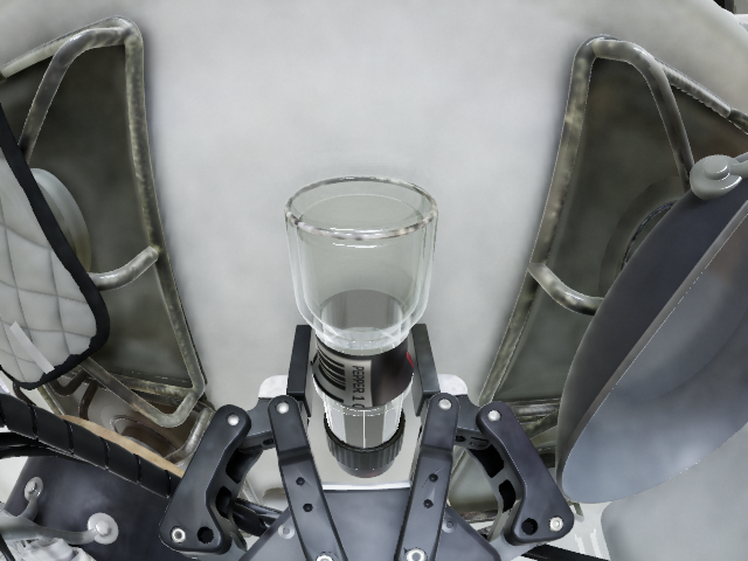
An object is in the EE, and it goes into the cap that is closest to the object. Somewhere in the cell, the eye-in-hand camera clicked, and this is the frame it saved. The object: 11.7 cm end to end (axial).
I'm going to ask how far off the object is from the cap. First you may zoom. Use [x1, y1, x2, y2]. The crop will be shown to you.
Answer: [110, 100, 540, 530]
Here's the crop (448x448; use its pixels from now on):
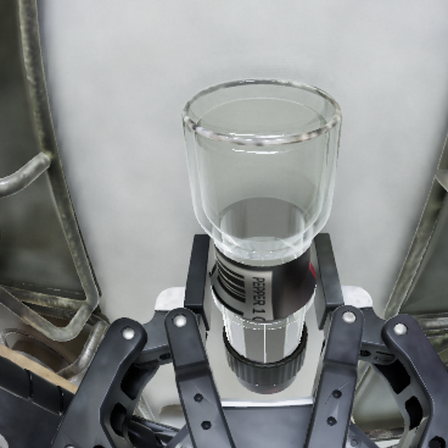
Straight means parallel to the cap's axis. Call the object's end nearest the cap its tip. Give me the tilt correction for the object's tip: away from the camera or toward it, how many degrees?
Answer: Toward the camera, 4°
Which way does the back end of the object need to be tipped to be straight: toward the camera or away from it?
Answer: The back end needs to be tipped away from the camera.
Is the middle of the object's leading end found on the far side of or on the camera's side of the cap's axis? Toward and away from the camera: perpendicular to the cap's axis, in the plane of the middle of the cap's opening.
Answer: camera's side
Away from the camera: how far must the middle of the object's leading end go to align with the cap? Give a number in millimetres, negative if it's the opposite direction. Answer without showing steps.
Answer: 2.3
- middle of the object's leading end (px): [264, 331]
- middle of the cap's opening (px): [265, 331]
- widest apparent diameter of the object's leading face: 74 px
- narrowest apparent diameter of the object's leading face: 61 px
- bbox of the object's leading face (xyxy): [227, 301, 301, 363]
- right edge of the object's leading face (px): [301, 330]
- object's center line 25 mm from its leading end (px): [263, 301]
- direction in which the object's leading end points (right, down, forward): [-0.02, 0.81, 0.58]
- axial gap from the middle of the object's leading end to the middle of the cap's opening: 3.5 mm
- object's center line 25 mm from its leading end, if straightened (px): [263, 298]
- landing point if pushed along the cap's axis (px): [264, 334]
